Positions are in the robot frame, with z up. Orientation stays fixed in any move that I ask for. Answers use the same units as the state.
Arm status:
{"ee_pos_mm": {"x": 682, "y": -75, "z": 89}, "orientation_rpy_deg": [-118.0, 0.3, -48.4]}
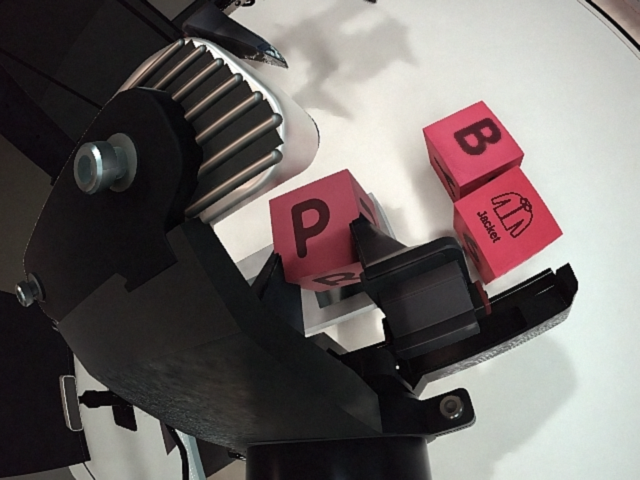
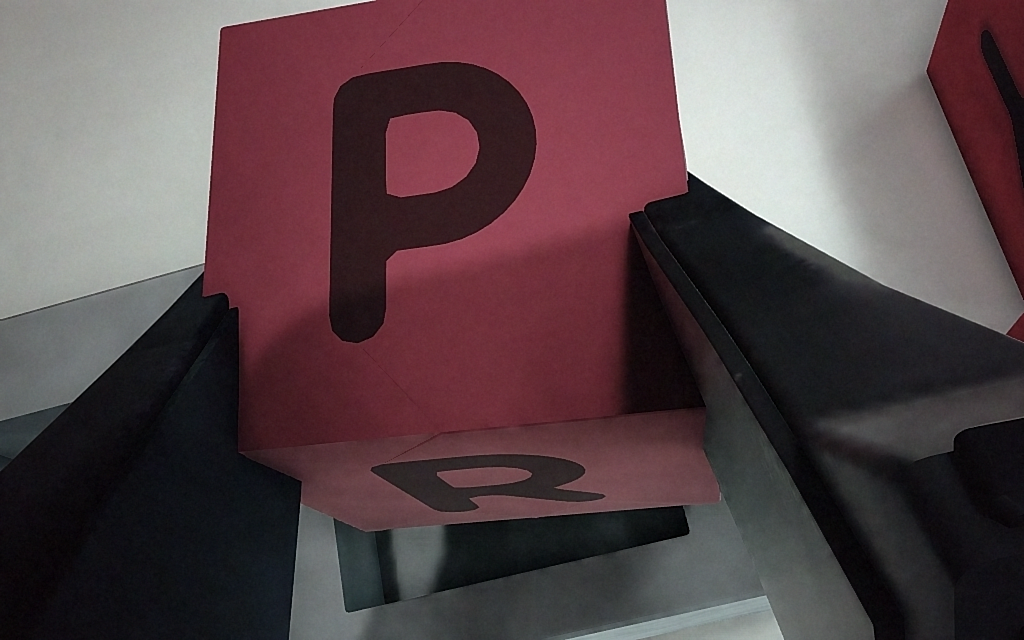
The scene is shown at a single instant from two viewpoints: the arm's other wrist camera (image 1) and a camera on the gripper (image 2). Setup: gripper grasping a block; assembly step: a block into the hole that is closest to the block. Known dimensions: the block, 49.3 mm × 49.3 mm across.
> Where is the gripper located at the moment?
{"x": 682, "y": -75, "z": 89}
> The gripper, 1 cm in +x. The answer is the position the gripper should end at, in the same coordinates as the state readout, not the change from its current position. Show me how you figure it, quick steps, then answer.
Now at {"x": 682, "y": -75, "z": 89}
Move by {"x": 10, "y": 0, "z": 0}
x: 682 + 10 = 692
y: -75 + 0 = -75
z: 89 + 0 = 89
So: {"x": 692, "y": -75, "z": 89}
